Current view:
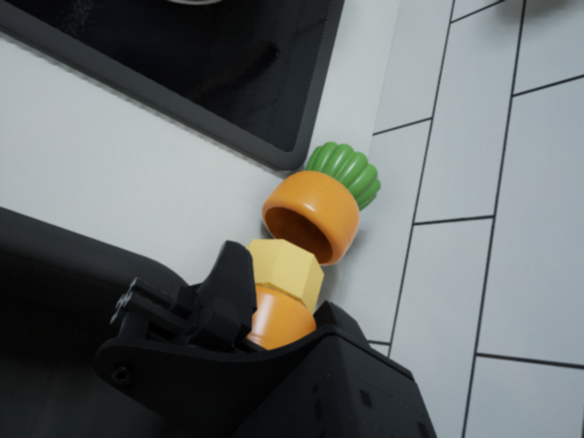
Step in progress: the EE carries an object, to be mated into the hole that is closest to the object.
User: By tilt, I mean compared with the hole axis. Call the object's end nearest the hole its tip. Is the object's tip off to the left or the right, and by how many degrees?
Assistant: The left, 15.8°
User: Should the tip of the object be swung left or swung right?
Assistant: It should be swung right.
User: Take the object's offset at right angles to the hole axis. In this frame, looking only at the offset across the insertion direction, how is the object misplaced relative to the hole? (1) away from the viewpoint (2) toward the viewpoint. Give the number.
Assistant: 2
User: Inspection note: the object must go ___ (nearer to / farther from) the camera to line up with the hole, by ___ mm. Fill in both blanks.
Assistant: Farther from, 1.8 mm
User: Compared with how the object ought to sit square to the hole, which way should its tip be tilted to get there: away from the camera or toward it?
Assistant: Toward it
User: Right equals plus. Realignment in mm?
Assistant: -1.5 mm
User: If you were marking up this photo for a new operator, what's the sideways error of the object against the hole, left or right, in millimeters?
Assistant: Right, 1.5 mm
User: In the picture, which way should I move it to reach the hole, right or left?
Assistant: left
